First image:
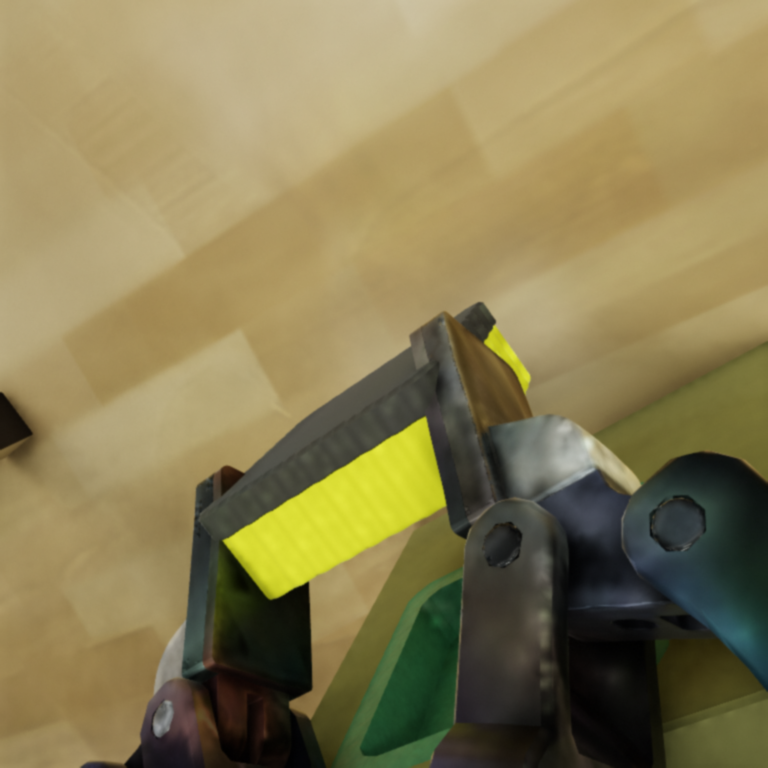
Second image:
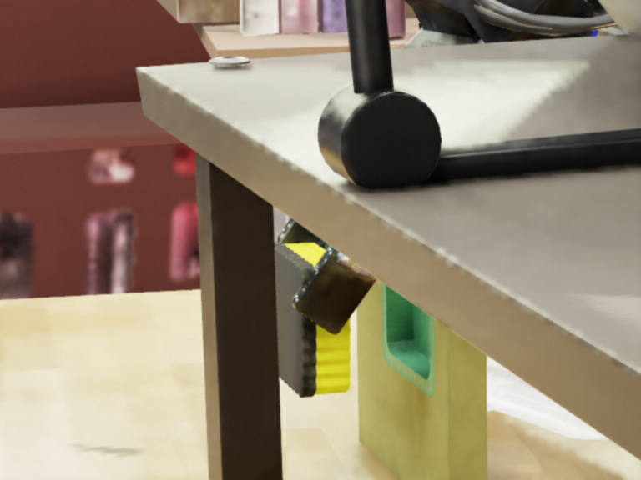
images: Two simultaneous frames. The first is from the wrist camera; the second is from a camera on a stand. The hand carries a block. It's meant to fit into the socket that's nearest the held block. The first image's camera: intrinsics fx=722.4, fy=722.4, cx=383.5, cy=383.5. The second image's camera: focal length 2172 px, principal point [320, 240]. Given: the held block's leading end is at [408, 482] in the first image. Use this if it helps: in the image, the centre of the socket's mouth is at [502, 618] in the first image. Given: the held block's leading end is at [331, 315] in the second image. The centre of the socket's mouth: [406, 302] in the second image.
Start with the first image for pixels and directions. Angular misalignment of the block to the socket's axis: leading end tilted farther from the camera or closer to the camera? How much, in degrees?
Farther, 1.2°

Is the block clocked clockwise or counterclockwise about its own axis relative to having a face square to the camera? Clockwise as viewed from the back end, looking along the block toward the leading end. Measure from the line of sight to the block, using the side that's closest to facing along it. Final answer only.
Clockwise

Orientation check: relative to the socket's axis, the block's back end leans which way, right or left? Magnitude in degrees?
Left, 0.6°
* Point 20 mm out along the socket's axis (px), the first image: [442, 534]
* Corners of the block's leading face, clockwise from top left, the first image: [351, 484], [535, 373], [502, 479], [255, 612]
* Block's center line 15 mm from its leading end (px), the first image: [361, 418]
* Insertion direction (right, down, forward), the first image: [0.58, 0.81, 0.07]
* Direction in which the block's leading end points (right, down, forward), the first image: [0.58, 0.81, 0.09]
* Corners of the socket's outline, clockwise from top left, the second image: [384, 225], [428, 250], [429, 383], [386, 350]
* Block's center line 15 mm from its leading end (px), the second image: [294, 318]
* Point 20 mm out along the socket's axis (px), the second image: [358, 306]
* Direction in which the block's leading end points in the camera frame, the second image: [0.96, -0.05, 0.28]
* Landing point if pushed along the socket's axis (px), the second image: [407, 309]
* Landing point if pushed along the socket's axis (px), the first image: [501, 612]

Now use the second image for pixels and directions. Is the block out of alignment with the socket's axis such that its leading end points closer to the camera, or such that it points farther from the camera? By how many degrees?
Farther, 0.4°

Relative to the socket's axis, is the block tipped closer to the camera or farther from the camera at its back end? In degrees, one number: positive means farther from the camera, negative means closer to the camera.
-0.4

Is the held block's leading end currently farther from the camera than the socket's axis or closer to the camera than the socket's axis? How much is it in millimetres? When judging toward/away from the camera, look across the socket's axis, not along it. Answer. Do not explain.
Closer, 0.1 mm
